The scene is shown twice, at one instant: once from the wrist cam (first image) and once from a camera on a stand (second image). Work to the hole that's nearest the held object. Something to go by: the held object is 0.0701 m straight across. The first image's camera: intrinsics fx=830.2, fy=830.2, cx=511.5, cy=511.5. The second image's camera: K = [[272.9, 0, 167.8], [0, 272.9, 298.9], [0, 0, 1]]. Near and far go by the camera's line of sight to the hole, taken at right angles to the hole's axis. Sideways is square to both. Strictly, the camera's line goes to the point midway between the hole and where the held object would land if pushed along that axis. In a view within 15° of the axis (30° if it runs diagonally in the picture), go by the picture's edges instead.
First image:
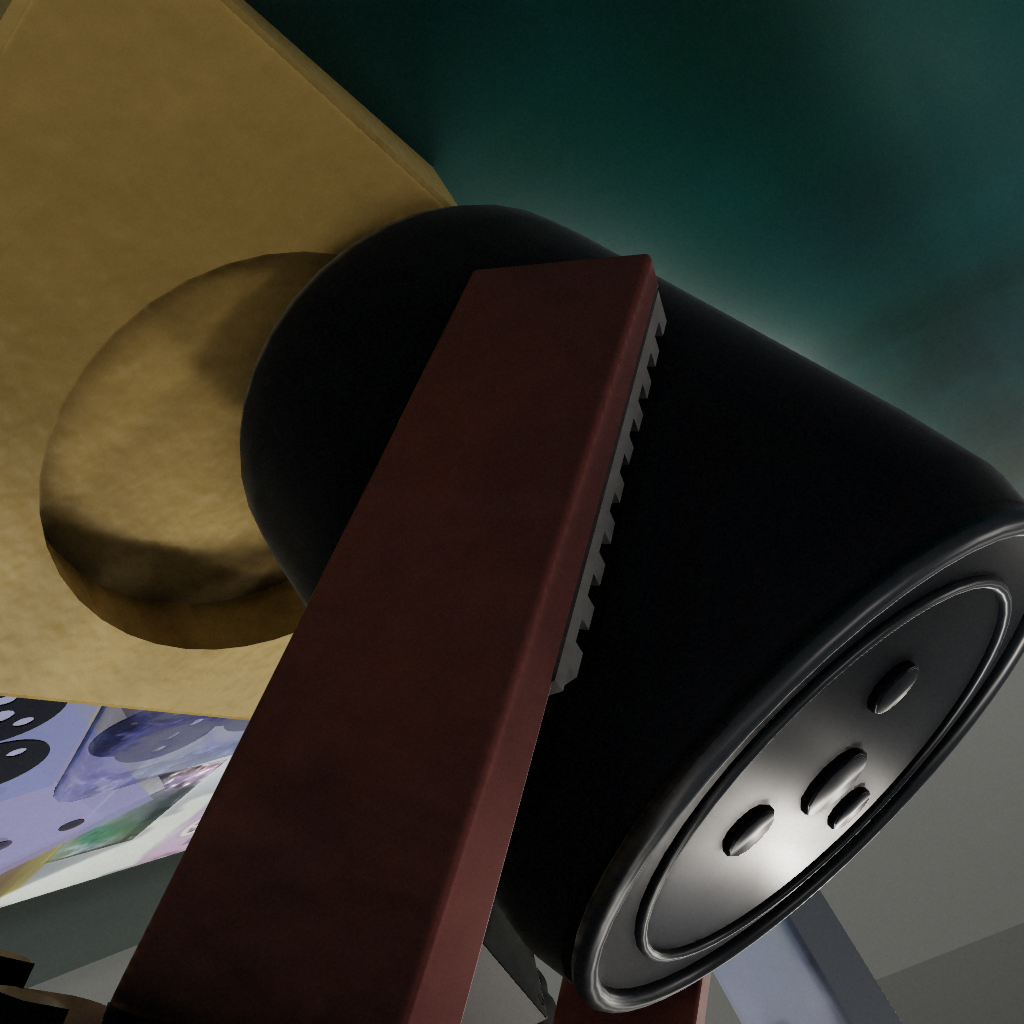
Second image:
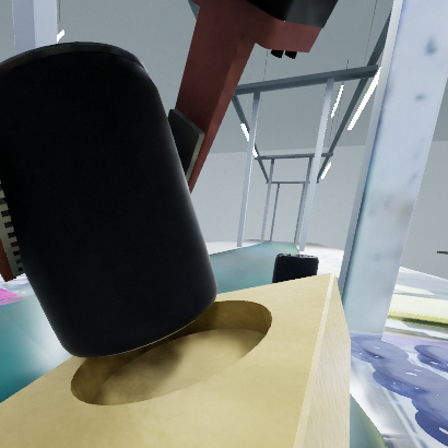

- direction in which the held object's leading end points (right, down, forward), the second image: [0.33, 0.91, 0.26]
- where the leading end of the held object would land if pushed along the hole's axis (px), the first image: [421, 395]
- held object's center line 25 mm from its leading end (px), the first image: [519, 485]

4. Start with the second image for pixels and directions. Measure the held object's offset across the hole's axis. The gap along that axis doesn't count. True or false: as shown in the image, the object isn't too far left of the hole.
False

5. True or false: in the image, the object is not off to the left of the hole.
False
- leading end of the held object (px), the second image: [143, 317]
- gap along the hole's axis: 4.7 mm

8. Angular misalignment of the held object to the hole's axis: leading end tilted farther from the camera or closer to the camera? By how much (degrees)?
4° farther

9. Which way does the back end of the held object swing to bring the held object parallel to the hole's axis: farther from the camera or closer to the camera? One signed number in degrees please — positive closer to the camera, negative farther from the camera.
-4
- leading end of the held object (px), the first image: [436, 407]
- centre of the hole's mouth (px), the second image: [168, 339]
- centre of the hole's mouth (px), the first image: [287, 472]

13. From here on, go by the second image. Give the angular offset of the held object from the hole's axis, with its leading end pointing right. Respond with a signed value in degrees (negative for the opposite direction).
0

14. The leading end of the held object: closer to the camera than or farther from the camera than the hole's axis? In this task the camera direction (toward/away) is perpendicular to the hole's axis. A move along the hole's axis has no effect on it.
farther

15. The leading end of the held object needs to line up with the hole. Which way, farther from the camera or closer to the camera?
closer
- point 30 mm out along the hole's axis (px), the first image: [382, 578]
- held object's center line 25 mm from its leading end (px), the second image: [122, 264]
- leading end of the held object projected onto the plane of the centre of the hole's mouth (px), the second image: [147, 327]

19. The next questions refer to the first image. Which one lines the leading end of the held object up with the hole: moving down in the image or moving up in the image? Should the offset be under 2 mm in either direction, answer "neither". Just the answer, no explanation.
down

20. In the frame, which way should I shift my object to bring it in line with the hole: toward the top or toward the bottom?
bottom
